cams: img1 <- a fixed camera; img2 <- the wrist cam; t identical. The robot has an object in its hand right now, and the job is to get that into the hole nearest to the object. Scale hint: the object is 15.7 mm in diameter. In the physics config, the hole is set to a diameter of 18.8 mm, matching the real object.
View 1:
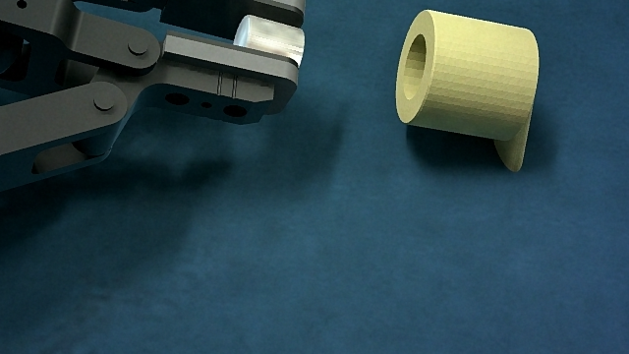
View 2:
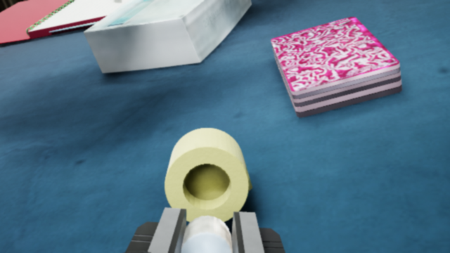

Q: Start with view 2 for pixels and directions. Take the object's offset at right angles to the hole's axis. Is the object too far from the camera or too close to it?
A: Too far from the camera, by 5.4 mm.
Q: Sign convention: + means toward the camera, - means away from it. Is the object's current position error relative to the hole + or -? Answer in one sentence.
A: The error is -.
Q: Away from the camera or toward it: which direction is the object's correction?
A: Toward the camera.
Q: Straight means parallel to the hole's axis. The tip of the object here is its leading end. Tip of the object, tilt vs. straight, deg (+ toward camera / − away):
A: -6.9°
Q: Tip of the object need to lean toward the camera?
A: Yes
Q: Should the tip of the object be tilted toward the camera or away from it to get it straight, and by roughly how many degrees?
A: Toward the camera, 6.9°
